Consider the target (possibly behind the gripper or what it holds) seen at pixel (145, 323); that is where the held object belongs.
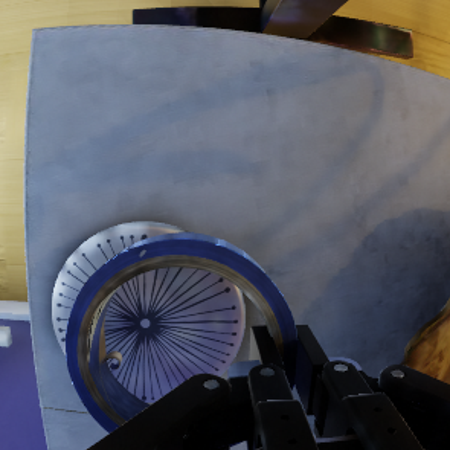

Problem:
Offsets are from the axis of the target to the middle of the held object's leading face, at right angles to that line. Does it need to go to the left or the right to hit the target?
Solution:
left
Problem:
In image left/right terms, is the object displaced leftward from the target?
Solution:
No
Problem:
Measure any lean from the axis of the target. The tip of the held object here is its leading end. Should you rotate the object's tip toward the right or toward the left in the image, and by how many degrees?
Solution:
Toward the left, 1.8°
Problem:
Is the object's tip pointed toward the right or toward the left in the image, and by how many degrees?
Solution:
Toward the right, 1.8°
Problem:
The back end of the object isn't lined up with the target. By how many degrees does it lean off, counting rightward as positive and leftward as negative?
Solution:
-1.8°
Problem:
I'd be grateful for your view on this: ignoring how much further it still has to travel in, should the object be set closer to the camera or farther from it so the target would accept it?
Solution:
farther
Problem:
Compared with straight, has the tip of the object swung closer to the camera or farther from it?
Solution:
farther
